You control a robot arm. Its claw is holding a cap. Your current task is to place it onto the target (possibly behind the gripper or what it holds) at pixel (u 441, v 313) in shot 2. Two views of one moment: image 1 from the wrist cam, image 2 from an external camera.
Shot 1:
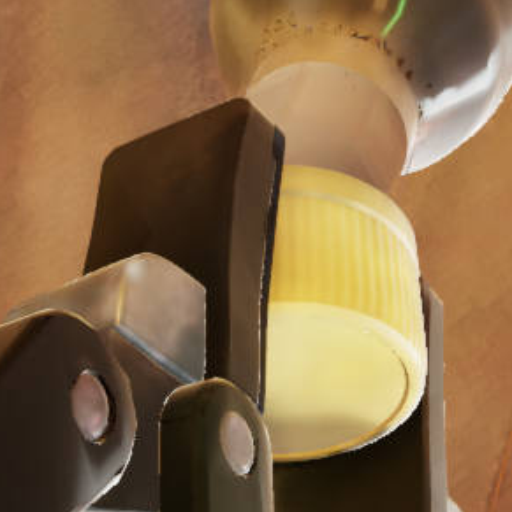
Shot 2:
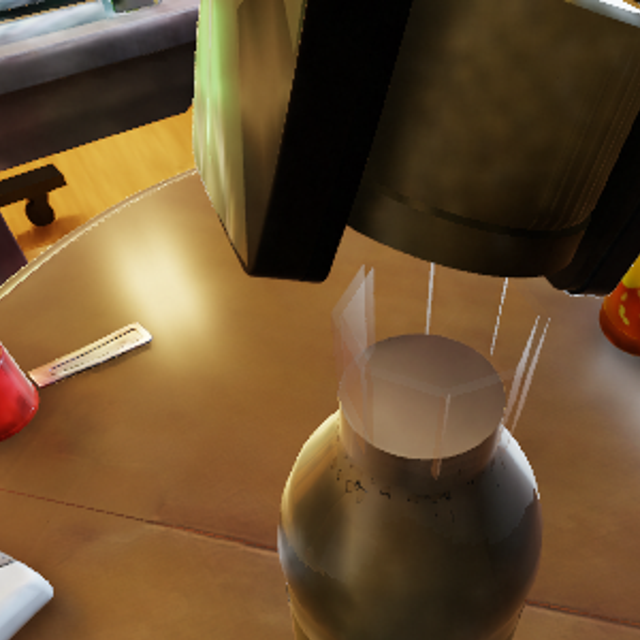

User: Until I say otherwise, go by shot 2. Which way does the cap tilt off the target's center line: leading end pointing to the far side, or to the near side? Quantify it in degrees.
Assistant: near side, 12°
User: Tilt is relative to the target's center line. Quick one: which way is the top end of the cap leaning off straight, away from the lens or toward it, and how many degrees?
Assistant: Away from the lens, 12°
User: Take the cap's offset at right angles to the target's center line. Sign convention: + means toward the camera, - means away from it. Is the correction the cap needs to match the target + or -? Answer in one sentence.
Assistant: The correction is +.
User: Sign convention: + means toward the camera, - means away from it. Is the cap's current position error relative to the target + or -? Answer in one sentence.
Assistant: The error is -.
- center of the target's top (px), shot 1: (296, 206)
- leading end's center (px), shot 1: (280, 258)
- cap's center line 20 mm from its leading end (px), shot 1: (282, 392)
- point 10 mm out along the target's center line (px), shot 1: (281, 249)
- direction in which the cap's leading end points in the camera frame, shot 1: [-0.03, -0.73, 0.68]
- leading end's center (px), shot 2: (432, 194)
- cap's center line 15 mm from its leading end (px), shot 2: (483, 25)
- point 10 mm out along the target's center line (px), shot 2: (448, 243)
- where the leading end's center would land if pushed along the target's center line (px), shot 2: (423, 306)
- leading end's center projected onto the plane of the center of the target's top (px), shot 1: (304, 193)
